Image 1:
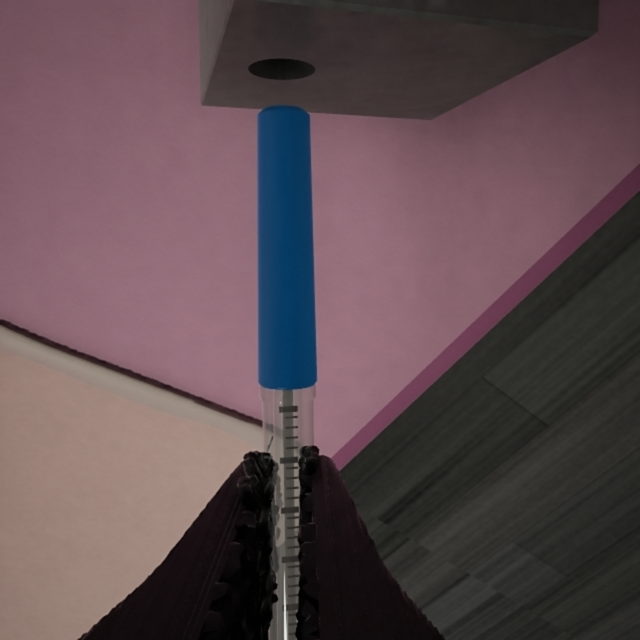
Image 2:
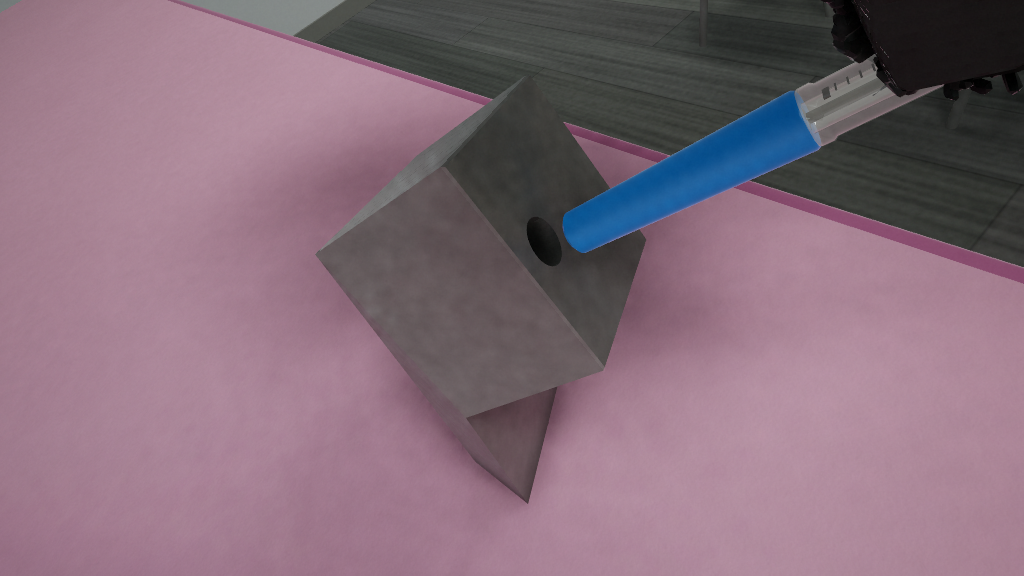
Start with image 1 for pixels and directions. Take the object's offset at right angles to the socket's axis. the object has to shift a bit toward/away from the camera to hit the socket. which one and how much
toward, 1.5 mm
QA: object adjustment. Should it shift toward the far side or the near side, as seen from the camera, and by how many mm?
Near side, 1.5 mm
